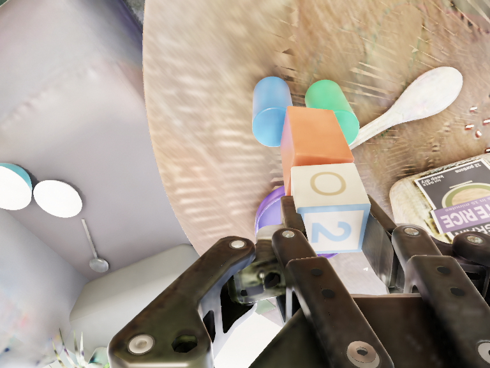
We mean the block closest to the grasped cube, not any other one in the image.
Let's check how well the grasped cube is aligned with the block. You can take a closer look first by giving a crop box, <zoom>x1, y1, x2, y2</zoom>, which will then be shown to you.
<zoom>280, 110, 420, 250</zoom>
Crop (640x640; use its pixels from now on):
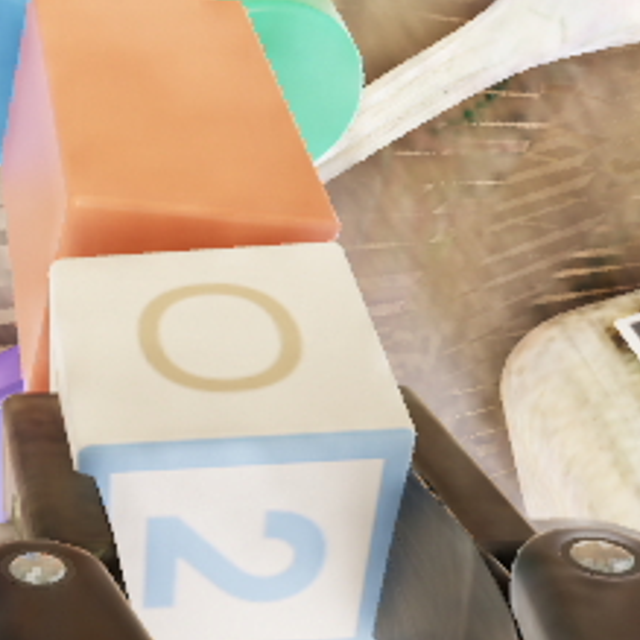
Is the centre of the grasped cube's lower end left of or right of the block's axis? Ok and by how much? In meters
0.000 m
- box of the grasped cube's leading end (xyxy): [48, 235, 341, 464]
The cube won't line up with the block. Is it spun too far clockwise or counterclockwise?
It's spun 11° too far counterclockwise.
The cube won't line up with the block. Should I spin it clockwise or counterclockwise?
Spin it 11° clockwise.
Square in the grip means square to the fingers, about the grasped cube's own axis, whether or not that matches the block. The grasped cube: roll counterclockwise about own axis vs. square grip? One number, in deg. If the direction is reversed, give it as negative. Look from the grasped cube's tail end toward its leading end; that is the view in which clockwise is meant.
3
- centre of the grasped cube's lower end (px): [187, 357]
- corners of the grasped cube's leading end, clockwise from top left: [48, 254], [341, 235], [313, 450], [50, 464]
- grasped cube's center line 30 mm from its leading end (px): [235, 554]
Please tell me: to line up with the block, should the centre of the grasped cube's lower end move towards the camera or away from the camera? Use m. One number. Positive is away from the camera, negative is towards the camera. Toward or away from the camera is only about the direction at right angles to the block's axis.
-0.003
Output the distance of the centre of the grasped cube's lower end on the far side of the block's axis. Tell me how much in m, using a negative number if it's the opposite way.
0.003
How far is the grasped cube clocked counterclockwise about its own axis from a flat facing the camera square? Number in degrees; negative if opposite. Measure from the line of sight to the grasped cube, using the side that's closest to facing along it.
-13
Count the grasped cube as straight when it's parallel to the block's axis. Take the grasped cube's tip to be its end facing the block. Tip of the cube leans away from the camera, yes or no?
No
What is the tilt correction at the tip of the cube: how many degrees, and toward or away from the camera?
3° away from the camera
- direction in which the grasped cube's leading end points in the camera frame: [0.02, -0.62, 0.78]
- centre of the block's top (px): [177, 324]
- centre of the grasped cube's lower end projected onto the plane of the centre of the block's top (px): [184, 344]
